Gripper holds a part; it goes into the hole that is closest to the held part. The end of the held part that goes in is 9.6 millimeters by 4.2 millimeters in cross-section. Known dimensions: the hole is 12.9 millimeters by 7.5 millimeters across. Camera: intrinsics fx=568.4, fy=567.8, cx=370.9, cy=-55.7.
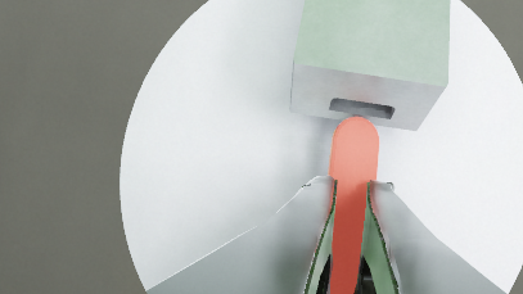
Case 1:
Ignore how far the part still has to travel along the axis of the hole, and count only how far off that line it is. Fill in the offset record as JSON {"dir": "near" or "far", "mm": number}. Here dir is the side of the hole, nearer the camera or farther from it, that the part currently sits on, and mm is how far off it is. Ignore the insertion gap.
{"dir": "far", "mm": 3.3}
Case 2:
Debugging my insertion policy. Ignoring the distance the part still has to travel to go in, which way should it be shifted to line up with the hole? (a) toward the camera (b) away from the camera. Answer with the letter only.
a
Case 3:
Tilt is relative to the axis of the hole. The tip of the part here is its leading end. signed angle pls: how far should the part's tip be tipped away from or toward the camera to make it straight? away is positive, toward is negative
+11°
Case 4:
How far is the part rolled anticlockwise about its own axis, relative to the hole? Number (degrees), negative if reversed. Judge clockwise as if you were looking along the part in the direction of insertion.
-1
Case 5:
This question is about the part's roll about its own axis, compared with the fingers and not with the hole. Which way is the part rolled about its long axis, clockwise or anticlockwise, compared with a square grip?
clockwise
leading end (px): (357,117)
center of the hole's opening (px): (362,108)
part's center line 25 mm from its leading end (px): (345,256)
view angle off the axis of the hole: 70 degrees
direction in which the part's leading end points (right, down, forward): [0.08, -0.90, 0.42]
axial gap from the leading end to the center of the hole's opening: 0.0007 m
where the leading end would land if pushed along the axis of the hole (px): (358,113)
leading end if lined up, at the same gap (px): (361,112)
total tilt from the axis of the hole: 11 degrees
